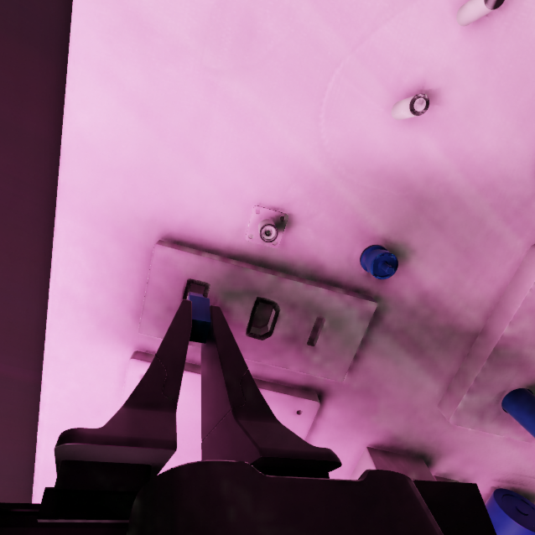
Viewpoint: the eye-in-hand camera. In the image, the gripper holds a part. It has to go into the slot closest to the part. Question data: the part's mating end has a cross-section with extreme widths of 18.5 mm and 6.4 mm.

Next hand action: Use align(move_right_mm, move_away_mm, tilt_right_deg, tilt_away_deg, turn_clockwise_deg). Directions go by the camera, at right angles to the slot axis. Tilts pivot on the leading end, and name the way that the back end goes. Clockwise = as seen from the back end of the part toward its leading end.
align(-0.3, 0.0, -11, 7, 0)

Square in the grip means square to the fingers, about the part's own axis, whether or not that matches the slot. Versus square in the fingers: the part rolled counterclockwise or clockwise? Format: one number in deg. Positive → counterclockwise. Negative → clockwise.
0
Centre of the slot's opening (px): (193, 302)
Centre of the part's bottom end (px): (191, 310)
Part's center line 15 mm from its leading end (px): (195, 321)
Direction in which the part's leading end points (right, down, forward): [-0.22, -0.32, 0.92]
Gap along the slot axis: 0.011 m
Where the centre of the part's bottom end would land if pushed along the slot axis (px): (194, 302)
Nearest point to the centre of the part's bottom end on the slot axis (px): (190, 310)
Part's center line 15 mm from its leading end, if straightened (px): (187, 323)
